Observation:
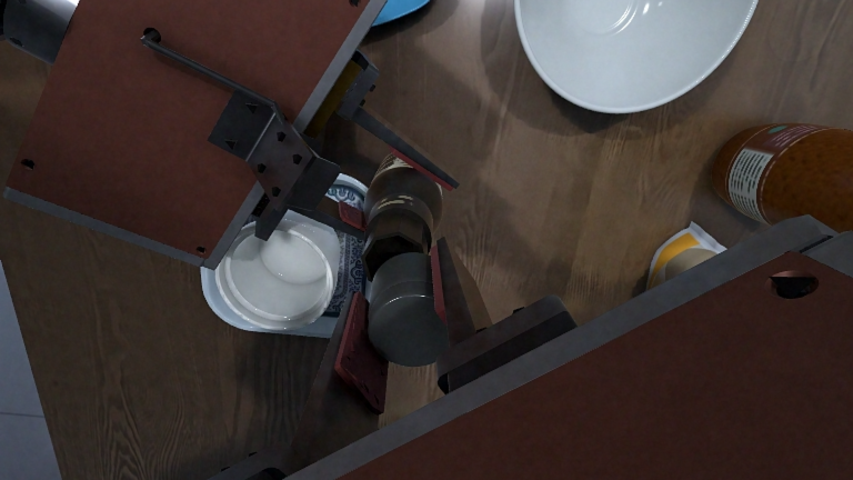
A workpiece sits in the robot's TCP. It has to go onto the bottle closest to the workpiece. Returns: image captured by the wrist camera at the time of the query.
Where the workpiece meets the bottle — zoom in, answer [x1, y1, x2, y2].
[310, 190, 490, 370]
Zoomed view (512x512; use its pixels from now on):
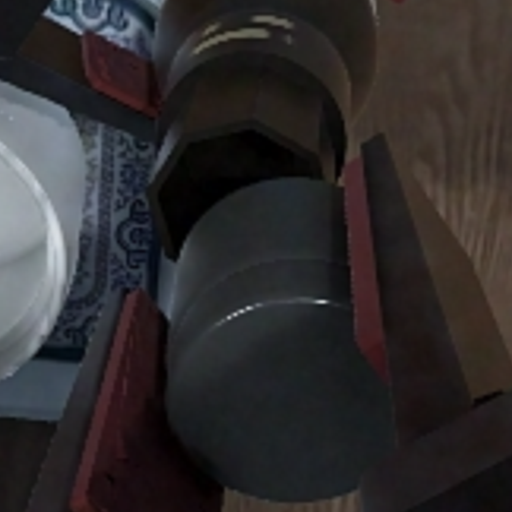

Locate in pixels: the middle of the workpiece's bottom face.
[293, 282]

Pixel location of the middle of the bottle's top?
[240, 207]

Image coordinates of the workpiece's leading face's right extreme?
[408, 290]

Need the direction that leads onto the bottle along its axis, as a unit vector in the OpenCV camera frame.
[0.00, -0.36, 0.93]

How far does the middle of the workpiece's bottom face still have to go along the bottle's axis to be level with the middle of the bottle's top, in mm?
6 mm

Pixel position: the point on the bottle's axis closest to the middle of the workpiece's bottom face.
[237, 226]

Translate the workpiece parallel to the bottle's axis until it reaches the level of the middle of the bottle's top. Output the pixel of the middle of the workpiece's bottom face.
[294, 262]

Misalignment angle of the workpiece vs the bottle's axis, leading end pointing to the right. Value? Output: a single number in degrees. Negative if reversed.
-3

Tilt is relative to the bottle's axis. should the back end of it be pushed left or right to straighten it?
left

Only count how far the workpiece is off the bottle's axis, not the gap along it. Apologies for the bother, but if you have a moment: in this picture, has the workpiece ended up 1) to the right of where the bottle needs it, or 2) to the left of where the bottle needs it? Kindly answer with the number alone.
1

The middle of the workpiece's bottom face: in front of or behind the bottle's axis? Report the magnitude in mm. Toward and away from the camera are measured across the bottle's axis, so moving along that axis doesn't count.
7 mm behind

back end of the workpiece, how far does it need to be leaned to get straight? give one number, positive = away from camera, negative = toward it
-3°

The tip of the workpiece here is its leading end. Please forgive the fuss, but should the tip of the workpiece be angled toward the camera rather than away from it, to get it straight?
No
